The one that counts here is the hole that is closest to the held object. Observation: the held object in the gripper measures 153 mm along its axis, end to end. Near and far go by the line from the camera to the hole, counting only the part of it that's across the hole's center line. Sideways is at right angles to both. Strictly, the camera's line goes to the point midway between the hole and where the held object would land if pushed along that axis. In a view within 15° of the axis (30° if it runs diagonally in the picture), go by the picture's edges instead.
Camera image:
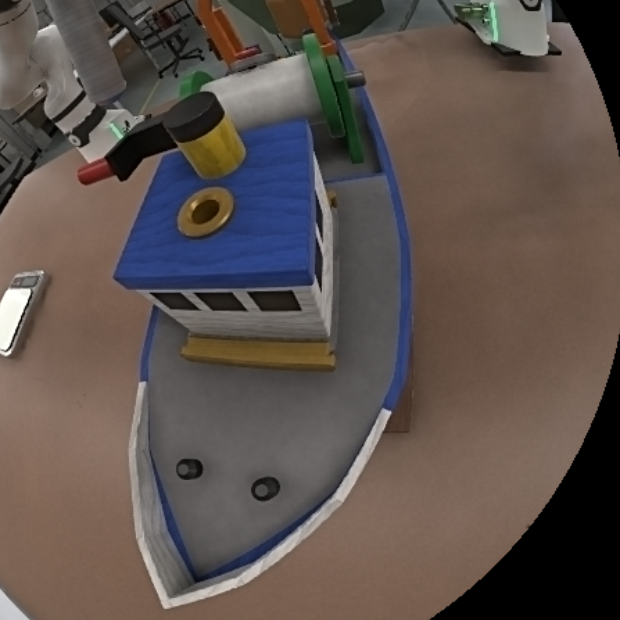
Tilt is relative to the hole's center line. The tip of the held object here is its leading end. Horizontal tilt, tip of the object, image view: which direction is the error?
Left

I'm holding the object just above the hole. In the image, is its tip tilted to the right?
No

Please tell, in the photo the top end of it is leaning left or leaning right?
right

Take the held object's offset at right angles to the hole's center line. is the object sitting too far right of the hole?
no
